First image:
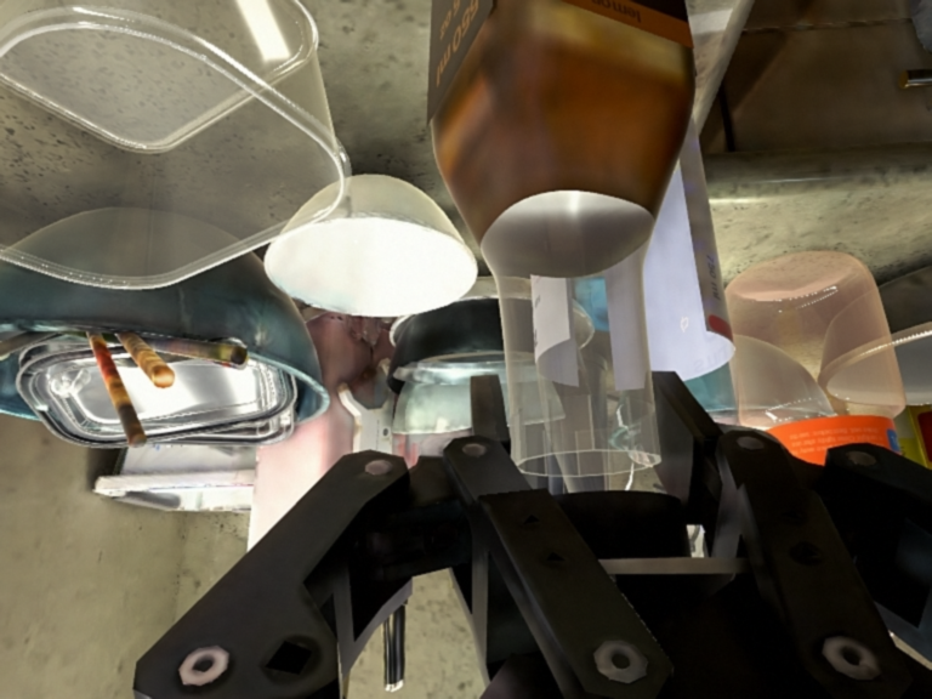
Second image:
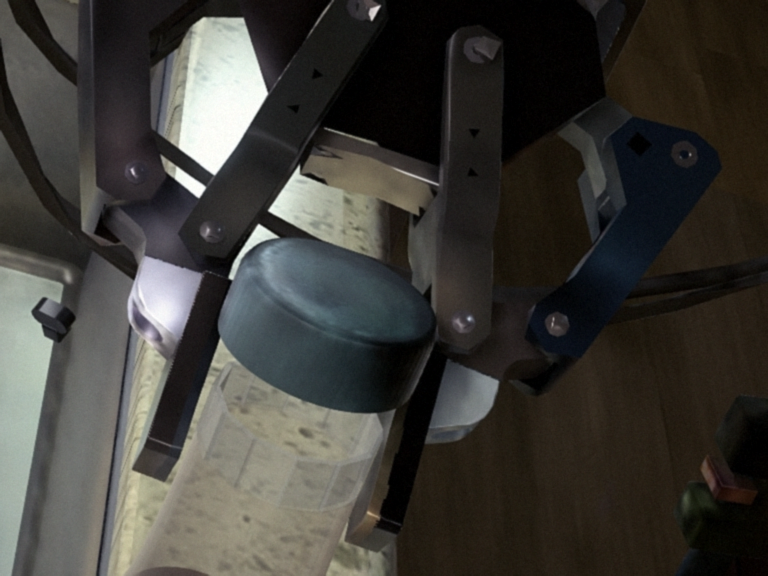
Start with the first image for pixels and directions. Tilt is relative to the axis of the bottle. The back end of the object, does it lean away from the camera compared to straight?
No
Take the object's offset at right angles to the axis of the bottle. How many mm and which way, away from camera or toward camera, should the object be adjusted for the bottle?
3.4 mm away from the camera.
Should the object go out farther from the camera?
Yes
